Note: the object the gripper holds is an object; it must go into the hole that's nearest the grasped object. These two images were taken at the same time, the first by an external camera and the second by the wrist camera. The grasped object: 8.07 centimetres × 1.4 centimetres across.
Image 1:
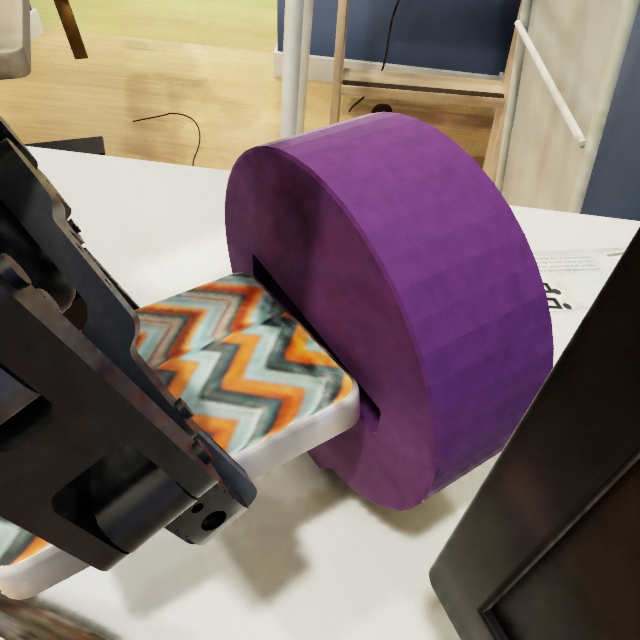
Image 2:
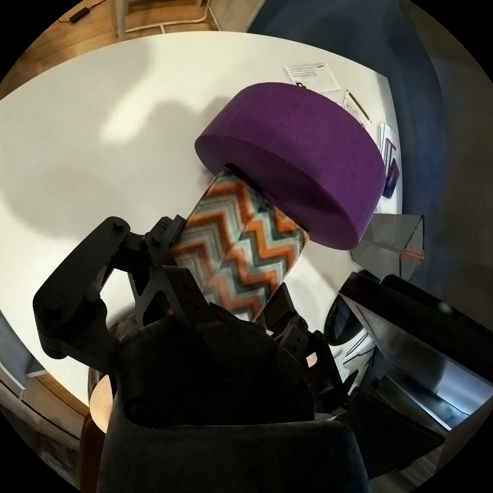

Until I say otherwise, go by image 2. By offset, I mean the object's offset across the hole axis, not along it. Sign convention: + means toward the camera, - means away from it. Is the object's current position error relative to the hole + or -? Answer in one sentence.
The error is +.
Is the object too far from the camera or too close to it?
Too close to the camera, by 2 mm.
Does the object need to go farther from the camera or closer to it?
Farther from the camera, by 2 mm.
